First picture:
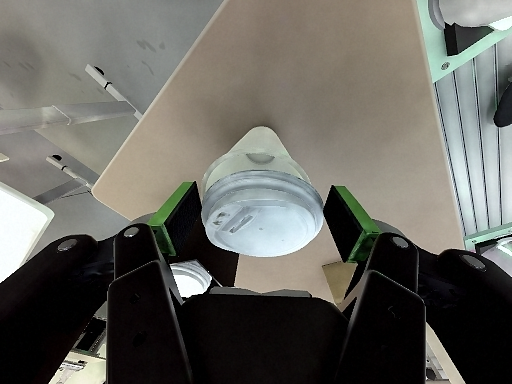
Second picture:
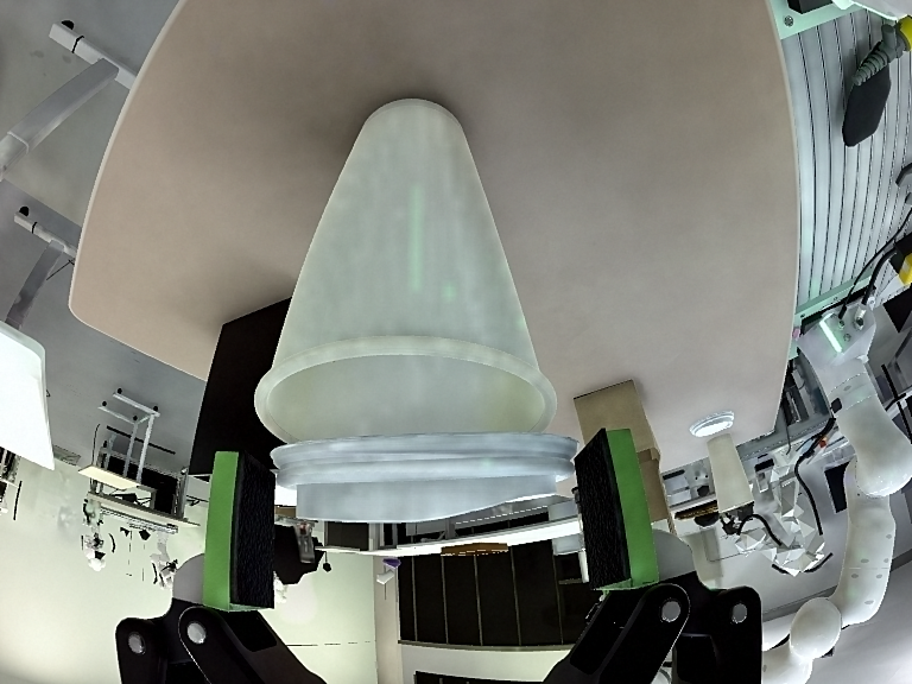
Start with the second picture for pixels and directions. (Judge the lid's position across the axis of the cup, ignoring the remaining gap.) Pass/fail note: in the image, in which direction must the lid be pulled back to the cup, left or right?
Left
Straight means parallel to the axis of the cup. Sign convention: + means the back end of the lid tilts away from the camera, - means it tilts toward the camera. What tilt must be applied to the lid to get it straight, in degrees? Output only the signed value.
-9.6
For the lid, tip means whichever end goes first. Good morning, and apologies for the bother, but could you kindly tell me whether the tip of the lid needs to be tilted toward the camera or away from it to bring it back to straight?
Away
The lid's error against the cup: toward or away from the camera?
Away
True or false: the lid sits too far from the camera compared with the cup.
True
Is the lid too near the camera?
No
